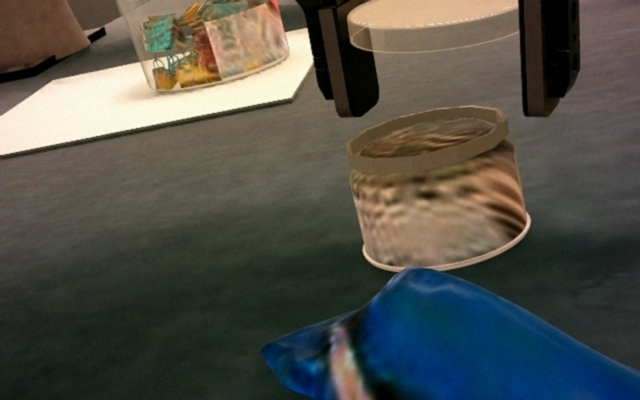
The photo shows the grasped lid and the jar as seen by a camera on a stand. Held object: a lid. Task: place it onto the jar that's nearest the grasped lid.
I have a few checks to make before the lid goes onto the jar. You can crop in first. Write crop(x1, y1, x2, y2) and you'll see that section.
crop(270, 0, 640, 370)
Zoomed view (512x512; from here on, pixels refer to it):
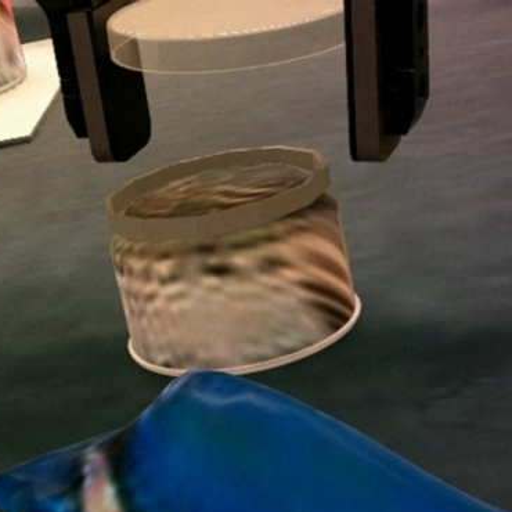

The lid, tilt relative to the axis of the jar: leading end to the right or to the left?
Left

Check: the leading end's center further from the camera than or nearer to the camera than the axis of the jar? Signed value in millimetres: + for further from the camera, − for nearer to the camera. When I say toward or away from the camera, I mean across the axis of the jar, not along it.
11

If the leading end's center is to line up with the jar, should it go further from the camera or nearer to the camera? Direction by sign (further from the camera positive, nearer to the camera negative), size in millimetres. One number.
-11

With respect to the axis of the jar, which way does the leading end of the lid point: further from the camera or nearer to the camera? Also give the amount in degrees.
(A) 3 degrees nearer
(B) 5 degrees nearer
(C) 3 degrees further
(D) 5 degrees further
C
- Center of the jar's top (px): [213, 182]
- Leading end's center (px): [237, 38]
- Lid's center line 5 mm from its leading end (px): [235, 17]
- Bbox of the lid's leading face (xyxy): [110, 7, 367, 73]
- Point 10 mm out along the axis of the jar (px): [205, 140]
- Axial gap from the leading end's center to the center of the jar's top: 29 mm
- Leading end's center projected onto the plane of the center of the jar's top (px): [261, 160]
